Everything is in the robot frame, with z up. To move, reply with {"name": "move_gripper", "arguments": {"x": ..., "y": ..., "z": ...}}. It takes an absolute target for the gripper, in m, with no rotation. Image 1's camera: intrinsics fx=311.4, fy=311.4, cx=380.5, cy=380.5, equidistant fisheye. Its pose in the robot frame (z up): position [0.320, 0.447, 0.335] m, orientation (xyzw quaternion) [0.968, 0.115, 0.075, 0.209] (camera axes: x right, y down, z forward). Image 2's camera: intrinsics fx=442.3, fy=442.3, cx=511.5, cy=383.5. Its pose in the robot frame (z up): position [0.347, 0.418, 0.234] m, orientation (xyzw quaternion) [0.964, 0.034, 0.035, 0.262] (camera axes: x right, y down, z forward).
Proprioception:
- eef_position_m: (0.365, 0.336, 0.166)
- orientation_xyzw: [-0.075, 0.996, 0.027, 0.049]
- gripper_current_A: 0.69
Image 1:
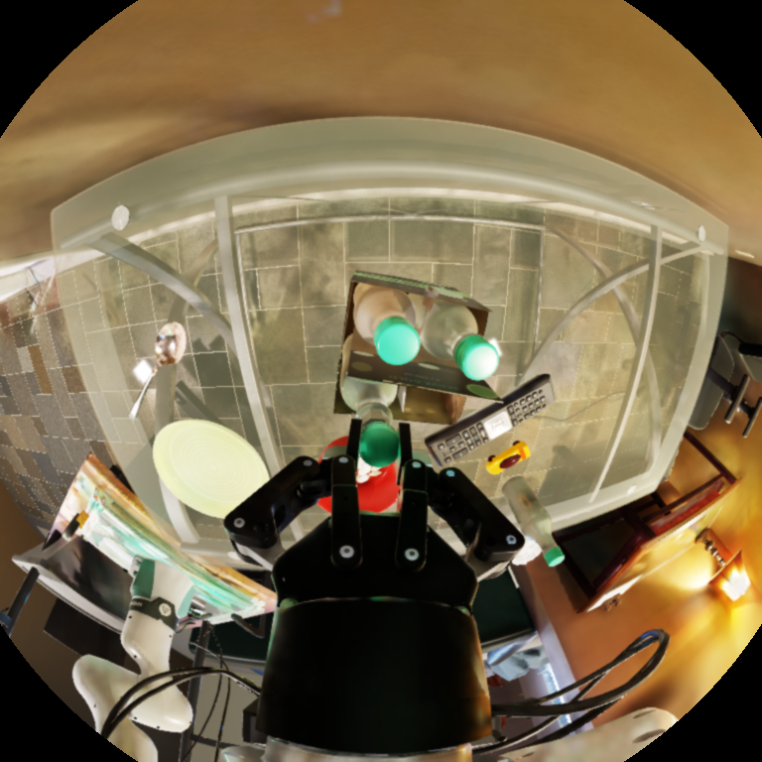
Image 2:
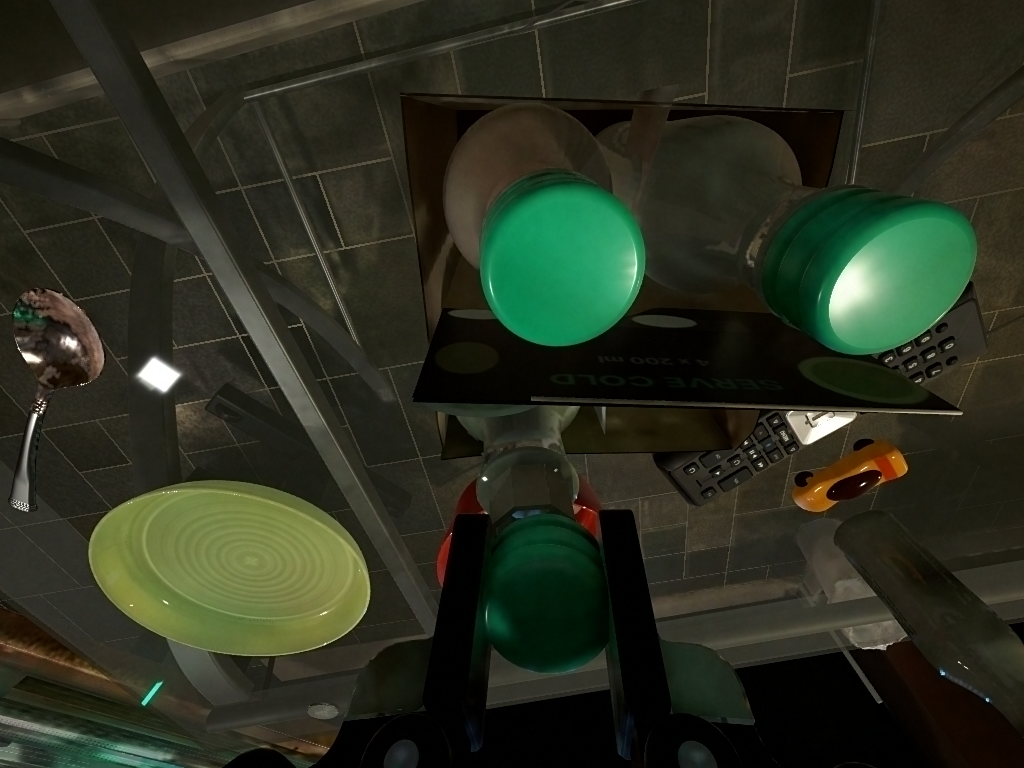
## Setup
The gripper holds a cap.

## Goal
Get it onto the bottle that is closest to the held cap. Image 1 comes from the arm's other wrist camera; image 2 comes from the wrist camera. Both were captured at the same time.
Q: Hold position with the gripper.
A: {"name": "move_gripper", "arguments": {"x": 0.365, "y": 0.336, "z": 0.166}}
